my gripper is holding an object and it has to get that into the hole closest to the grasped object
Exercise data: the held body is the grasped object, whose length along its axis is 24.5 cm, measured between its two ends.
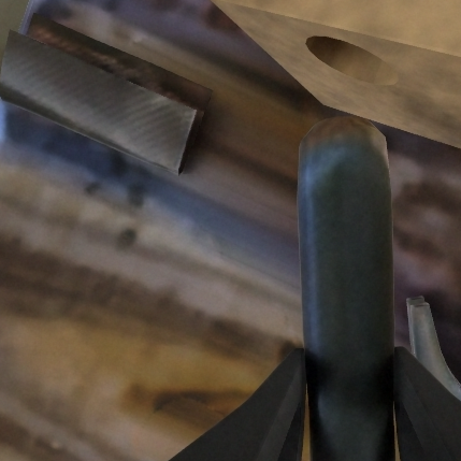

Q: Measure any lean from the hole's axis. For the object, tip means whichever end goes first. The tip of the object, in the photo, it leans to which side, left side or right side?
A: left
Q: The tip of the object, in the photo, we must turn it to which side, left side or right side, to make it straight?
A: right
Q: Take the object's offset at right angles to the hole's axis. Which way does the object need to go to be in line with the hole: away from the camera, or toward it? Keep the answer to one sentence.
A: It needs to go toward the camera.
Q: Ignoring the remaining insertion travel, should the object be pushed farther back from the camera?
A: No.
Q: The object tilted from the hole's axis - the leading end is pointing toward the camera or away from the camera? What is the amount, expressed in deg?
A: 18.1° away
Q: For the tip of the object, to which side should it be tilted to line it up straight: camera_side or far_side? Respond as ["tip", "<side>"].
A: ["tip", "camera_side"]
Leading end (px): (341, 128)
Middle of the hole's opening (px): (351, 62)
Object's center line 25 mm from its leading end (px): (344, 208)
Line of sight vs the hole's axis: 72.1°
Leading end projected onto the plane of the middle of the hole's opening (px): (364, 72)
